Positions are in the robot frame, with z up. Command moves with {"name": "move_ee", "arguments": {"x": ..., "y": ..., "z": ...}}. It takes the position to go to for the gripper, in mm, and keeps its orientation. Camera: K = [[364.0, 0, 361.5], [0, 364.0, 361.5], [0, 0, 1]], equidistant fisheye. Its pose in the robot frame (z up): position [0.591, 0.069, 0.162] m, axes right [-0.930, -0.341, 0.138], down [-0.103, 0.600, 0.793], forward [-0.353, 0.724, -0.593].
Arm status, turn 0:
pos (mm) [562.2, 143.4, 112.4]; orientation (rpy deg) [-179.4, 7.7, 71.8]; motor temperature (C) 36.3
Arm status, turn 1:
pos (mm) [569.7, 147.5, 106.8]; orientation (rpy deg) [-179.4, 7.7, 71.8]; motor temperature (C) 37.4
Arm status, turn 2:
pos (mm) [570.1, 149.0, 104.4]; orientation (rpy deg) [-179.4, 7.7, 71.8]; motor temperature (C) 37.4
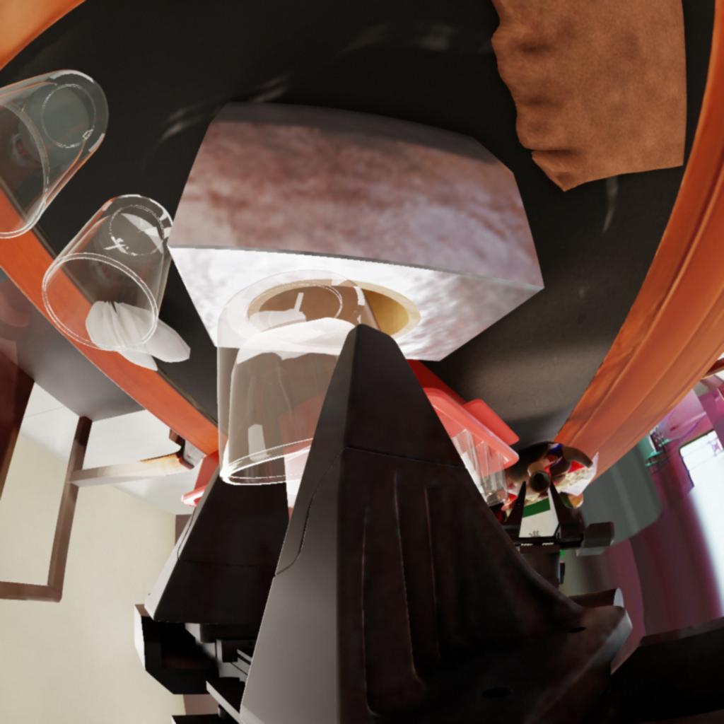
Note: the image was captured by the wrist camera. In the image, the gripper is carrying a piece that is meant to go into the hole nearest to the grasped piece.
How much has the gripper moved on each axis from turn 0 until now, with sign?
[7.9, 5.6, -8.0]
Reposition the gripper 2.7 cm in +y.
{"name": "move_ee", "arguments": {"x": 570.1, "y": 176.0, "z": 104.4}}
